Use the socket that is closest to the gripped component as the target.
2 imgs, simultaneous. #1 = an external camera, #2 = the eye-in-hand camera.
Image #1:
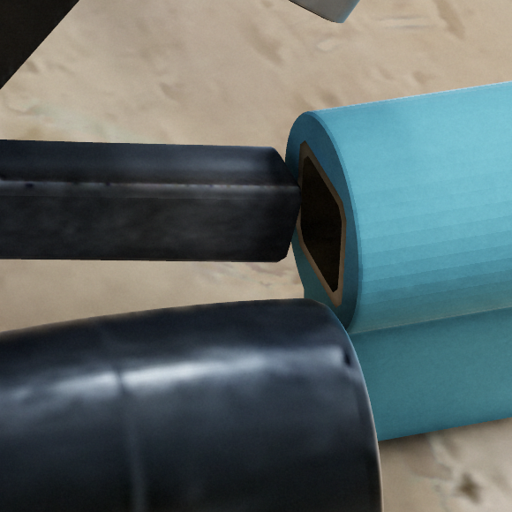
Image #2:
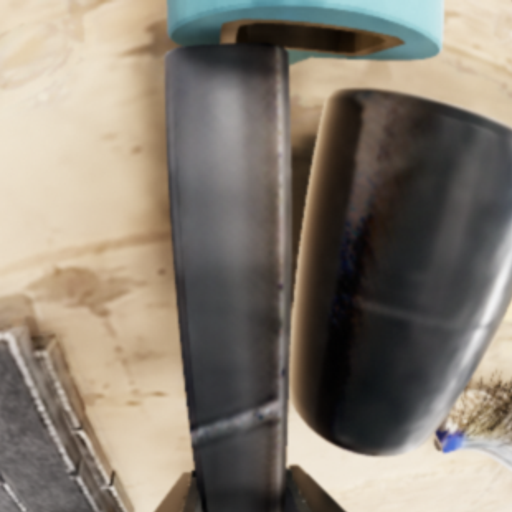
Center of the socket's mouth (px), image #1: [320, 224]
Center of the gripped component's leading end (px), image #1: [280, 204]
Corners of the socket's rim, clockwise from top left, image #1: [304, 148], [343, 212], [337, 300], [299, 235]
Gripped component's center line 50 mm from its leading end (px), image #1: [44, 201]
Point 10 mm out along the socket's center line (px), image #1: [272, 231]
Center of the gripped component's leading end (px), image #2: [226, 58]
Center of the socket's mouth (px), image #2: [305, 38]
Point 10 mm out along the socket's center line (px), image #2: [304, 91]
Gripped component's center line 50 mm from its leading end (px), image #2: [235, 321]
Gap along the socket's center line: 3.7 mm
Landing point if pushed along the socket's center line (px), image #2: [226, 39]
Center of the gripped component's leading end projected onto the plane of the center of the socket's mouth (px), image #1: [298, 201]
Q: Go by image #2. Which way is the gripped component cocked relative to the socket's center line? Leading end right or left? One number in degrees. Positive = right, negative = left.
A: -2
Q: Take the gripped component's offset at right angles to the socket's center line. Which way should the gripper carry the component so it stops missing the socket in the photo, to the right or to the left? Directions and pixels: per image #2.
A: It should carry it to the right.
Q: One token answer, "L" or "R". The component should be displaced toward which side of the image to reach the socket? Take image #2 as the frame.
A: R
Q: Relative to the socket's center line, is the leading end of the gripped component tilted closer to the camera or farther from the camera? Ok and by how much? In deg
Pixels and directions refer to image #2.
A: Farther, 11 degrees
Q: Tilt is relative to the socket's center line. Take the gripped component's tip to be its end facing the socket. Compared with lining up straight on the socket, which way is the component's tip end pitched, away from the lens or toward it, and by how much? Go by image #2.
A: Away from the lens, 11°
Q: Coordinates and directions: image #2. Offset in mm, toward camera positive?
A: -1.6 mm
